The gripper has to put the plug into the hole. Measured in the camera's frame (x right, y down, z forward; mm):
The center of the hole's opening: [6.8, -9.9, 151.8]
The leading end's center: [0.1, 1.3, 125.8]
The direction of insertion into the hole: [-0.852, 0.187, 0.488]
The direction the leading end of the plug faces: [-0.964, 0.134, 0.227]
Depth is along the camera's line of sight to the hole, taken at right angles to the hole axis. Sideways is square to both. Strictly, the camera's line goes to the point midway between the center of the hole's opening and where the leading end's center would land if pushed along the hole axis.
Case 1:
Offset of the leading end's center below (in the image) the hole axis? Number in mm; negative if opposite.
8.7

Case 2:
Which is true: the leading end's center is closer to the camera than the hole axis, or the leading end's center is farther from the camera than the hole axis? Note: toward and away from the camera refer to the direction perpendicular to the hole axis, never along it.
closer

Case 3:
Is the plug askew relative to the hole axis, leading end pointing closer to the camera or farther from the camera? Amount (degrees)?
closer, 16°

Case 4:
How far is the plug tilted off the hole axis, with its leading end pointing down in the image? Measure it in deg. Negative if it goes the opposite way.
-5
